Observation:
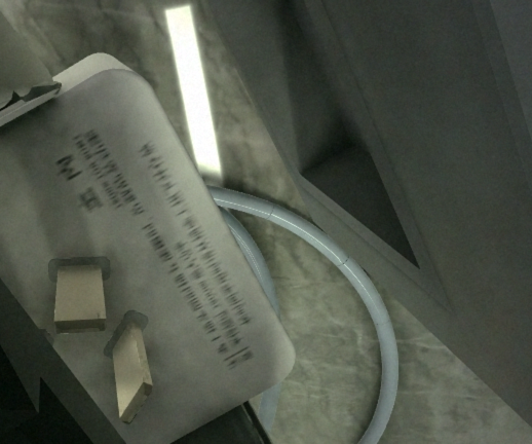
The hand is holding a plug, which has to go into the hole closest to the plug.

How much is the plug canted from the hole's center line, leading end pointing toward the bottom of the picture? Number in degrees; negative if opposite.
1
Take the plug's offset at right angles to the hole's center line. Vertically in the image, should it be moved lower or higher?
Higher
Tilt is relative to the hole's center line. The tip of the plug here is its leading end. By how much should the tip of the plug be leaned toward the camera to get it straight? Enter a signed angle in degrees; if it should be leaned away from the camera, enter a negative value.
2°
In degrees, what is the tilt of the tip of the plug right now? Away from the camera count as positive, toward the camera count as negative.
+2°
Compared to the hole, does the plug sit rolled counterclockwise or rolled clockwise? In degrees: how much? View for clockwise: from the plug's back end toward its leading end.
2° counterclockwise
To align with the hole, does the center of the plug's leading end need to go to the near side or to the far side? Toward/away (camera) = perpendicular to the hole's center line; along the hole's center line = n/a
far side
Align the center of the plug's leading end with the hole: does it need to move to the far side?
yes
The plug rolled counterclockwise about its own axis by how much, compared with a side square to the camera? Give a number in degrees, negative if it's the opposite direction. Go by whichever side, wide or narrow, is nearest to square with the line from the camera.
-19
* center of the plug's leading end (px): [193, 181]
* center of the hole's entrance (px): [293, 97]
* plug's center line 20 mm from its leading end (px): [107, 231]
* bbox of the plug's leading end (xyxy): [112, 50, 303, 360]
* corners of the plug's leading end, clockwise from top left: [112, 50], [141, 65], [303, 360], [219, 239]
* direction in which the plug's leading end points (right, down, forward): [0.86, -0.50, -0.05]
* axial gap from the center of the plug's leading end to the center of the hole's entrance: 26.8 mm
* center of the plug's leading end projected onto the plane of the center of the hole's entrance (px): [310, 110]
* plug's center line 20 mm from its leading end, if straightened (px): [109, 232]
